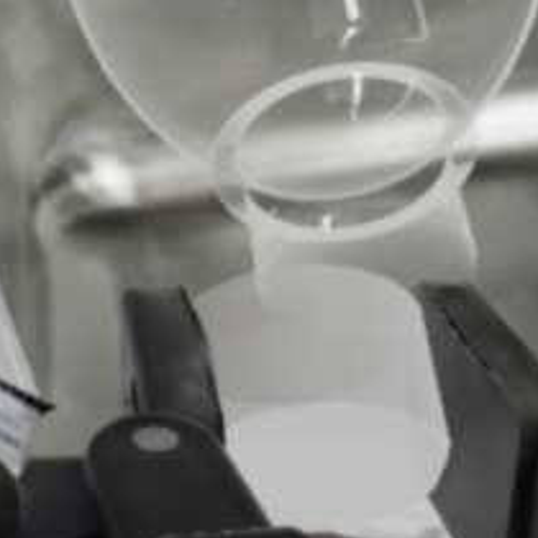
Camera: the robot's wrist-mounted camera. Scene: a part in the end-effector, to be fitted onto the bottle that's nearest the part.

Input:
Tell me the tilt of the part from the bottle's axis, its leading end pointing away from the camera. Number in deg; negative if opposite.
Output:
-1

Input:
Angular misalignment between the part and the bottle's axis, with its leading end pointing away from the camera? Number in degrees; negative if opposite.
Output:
-1

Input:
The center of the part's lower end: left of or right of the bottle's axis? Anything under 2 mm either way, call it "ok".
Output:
Left
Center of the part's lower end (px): (292,339)
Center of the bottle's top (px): (344,165)
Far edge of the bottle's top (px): (355,242)
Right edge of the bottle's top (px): (480,142)
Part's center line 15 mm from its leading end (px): (309,453)
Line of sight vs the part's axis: 58°
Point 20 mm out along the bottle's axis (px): (369,291)
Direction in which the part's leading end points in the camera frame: [0.03, -0.79, 0.61]
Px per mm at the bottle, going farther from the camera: 5.0
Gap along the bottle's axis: 27.1 mm
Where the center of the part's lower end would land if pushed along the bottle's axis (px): (265,164)
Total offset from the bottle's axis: 10.0 mm
